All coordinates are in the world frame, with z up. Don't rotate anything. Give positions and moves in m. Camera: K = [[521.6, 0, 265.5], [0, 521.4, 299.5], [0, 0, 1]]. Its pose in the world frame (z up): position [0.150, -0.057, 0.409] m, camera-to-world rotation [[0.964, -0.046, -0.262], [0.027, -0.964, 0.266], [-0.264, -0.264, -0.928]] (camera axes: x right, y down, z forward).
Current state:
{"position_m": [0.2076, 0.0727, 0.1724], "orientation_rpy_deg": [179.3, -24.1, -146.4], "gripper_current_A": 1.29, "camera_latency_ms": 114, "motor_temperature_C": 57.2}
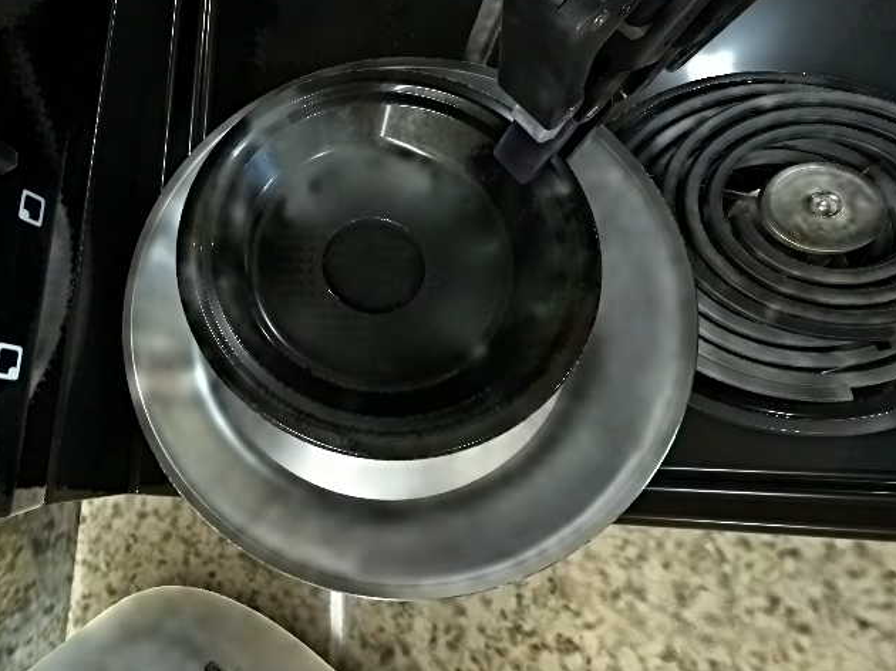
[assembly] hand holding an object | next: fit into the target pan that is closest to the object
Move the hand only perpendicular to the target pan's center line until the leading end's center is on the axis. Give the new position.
[0.2061, 0.0702, 0.1724]
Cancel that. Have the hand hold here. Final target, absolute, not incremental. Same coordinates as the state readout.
[0.2076, 0.0727, 0.1724]
